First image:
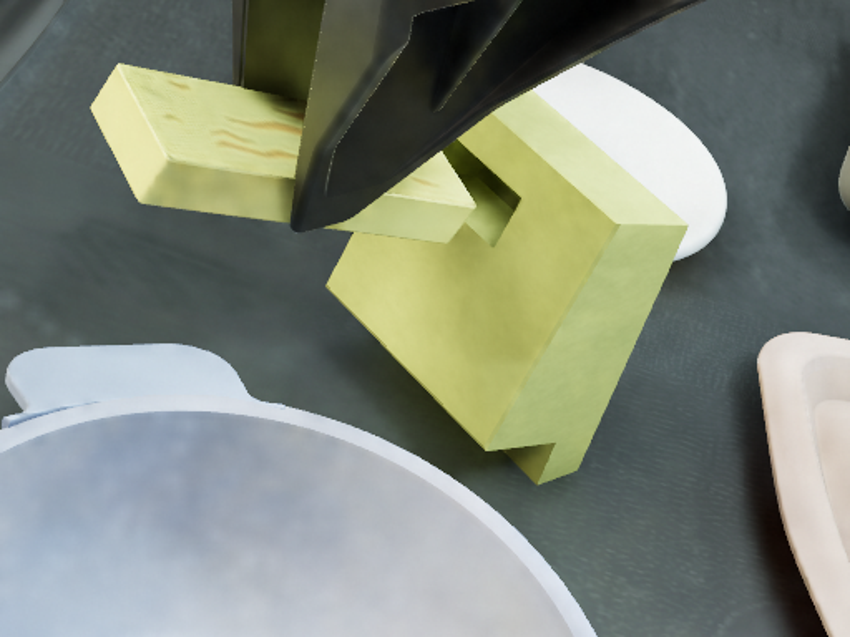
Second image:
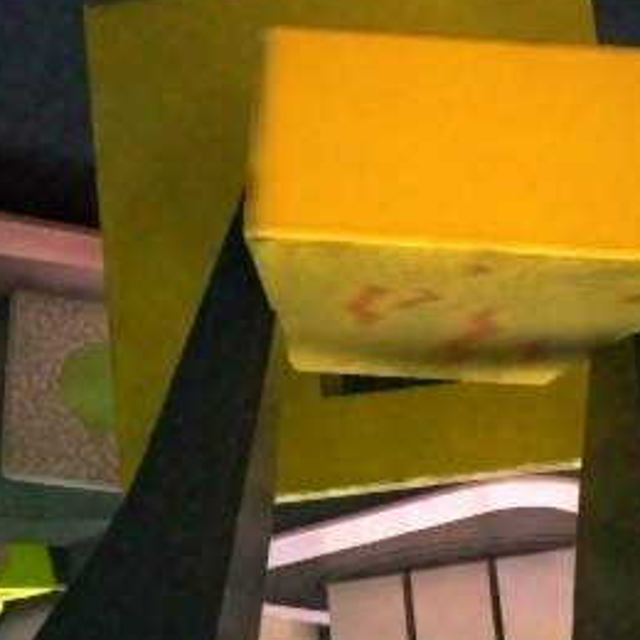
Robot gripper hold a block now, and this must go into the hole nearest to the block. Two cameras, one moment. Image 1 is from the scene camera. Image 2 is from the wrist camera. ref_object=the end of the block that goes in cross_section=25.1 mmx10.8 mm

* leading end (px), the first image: (436, 182)
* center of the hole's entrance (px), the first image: (466, 185)
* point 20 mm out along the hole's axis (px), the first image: (402, 183)
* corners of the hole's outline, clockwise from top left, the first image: (440, 123), (522, 198), (493, 249), (413, 173)
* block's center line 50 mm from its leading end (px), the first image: (242, 151)
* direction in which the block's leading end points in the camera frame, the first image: [0.72, 0.07, 0.69]
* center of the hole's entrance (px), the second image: (439, 324)
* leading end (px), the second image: (421, 323)
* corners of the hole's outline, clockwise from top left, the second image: (309, 282), (557, 251), (573, 368), (321, 398)
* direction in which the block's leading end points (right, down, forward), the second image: [-0.05, 0.15, 0.99]
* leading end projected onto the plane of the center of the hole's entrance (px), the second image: (429, 337)
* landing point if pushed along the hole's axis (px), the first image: (473, 184)
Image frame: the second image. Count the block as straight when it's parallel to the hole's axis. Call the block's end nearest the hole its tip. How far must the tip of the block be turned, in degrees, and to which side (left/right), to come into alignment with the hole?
7 degrees, right
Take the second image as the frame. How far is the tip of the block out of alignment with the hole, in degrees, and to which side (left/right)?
7 degrees, left
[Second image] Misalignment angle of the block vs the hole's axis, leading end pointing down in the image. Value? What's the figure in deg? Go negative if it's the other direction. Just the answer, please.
-1
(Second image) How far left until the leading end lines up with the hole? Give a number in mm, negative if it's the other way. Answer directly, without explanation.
-1.1
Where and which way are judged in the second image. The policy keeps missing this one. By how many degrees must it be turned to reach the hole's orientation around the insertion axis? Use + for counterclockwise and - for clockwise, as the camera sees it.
10°
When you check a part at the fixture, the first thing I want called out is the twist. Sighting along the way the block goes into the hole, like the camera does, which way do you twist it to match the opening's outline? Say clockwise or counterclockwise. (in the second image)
counterclockwise
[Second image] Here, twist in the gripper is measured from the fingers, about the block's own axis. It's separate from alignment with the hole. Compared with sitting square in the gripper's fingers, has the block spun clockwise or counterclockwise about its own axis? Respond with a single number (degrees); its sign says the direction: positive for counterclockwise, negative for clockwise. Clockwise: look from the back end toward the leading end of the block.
1
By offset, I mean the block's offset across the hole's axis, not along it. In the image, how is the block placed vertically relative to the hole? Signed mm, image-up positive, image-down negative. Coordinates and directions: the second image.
-1.4 mm
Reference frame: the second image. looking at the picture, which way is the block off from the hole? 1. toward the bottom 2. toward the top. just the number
1
